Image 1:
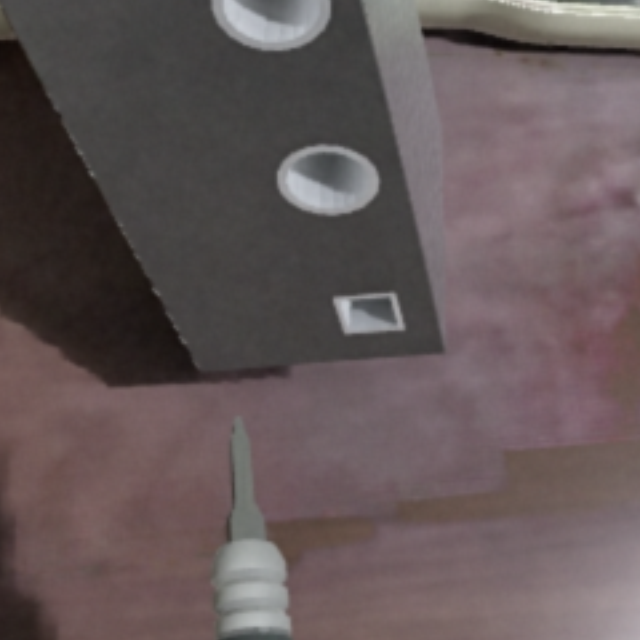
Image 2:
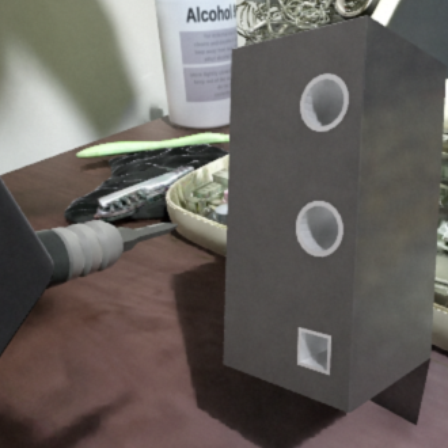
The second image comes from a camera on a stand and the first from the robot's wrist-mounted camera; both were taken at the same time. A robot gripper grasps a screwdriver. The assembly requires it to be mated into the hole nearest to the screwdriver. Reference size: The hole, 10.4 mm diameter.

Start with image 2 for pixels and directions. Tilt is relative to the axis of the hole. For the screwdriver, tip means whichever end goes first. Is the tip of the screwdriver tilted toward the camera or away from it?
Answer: away
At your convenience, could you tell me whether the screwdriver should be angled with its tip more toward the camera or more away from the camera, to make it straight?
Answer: Toward
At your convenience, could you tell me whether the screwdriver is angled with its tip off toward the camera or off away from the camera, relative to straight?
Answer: Away
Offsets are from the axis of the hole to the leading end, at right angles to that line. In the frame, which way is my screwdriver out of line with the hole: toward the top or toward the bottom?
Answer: top
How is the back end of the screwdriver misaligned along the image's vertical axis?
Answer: Tilted down
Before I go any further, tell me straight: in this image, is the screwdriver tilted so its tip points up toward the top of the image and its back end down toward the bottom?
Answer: Yes
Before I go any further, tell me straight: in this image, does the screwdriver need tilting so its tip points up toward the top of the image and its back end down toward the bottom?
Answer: No
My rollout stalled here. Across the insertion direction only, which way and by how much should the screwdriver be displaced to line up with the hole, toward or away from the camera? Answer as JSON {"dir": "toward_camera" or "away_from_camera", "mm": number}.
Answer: {"dir": "toward_camera", "mm": 7.6}
